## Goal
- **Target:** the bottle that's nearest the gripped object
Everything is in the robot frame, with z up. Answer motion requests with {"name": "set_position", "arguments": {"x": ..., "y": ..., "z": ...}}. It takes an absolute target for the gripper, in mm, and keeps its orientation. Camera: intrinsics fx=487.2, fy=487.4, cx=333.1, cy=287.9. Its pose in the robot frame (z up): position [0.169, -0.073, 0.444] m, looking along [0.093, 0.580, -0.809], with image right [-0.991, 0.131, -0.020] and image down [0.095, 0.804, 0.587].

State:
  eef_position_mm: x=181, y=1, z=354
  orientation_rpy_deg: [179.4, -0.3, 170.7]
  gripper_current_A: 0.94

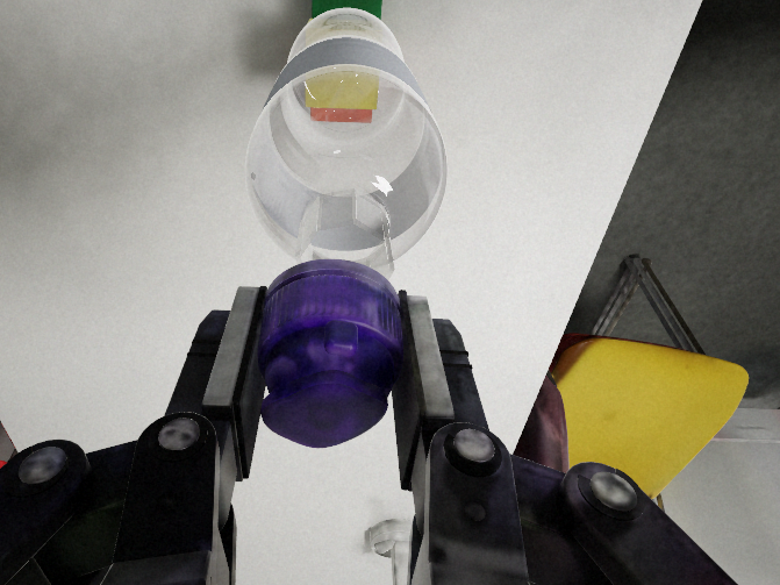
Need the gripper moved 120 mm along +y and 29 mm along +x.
{"name": "set_position", "arguments": {"x": 210, "y": 121, "z": 354}}
